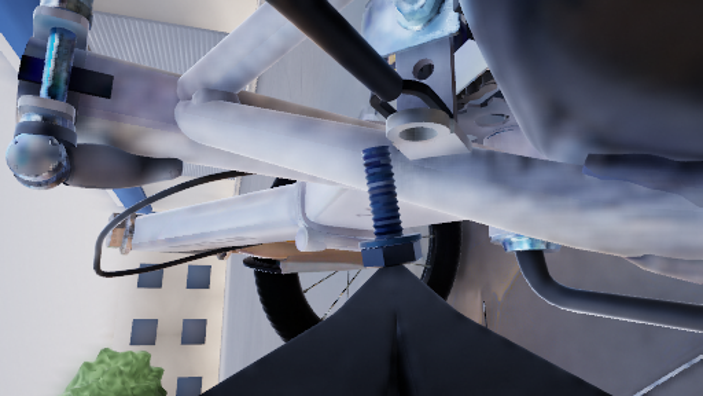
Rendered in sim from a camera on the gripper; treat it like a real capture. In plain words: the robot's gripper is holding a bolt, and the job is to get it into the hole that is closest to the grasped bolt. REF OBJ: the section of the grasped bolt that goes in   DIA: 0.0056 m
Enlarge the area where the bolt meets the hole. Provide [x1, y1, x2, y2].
[280, 80, 510, 310]
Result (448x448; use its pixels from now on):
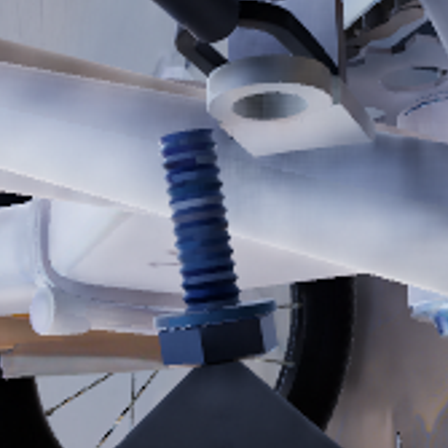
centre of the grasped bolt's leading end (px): (185,135)
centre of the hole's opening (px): (269,106)
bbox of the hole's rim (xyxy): [232, 92, 306, 120]
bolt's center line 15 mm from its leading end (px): (210,287)
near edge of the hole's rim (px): (271,92)
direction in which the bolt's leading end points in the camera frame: [-0.15, -0.99, 0.06]
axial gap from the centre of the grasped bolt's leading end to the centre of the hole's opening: 2.6 mm
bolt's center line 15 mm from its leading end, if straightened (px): (184,286)
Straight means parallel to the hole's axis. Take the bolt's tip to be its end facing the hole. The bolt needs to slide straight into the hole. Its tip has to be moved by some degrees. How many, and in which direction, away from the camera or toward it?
11 degrees, away from the camera.
